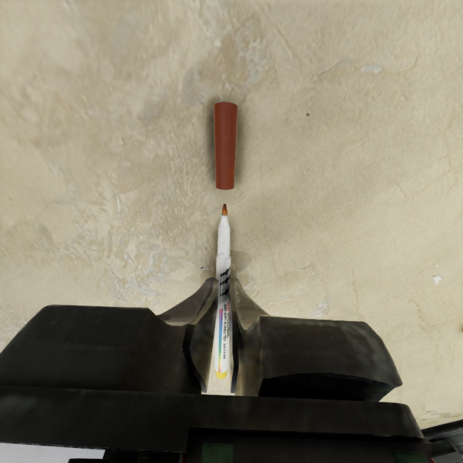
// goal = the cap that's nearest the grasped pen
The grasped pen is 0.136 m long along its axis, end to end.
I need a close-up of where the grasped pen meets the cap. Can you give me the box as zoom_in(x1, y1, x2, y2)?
zoom_in(170, 160, 270, 260)
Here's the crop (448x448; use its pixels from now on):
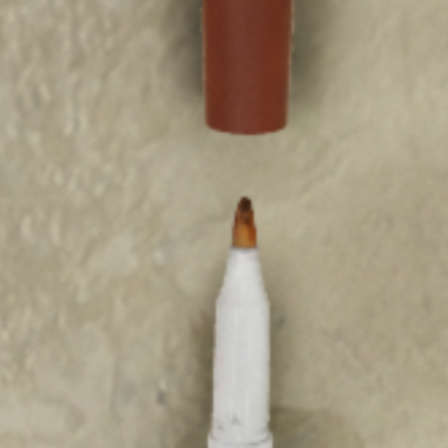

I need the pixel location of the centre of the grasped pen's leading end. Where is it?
(245, 196)

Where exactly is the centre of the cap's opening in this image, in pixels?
(246, 123)

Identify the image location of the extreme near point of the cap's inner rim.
(246, 133)

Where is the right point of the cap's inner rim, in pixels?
(282, 124)

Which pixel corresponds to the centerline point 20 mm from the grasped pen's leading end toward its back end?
(242, 330)

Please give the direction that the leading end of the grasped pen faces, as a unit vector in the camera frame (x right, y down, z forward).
[0.03, -0.97, -0.23]

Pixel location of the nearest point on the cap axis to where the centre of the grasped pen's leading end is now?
(245, 217)

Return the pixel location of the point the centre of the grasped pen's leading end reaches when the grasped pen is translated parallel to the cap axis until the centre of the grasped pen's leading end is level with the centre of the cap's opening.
(245, 106)

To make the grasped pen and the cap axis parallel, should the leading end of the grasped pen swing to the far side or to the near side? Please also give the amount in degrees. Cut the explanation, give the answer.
Near side, 14 deg

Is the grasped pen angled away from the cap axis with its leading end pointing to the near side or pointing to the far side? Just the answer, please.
Far side

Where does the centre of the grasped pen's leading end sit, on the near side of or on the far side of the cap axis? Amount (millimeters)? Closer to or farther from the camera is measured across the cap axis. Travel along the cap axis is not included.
Far side, 8.5 mm

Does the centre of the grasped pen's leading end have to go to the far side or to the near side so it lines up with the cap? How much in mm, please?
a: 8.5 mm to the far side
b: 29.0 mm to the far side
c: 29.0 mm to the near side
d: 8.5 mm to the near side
d

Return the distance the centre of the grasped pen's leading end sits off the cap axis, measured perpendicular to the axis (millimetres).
8.5 mm
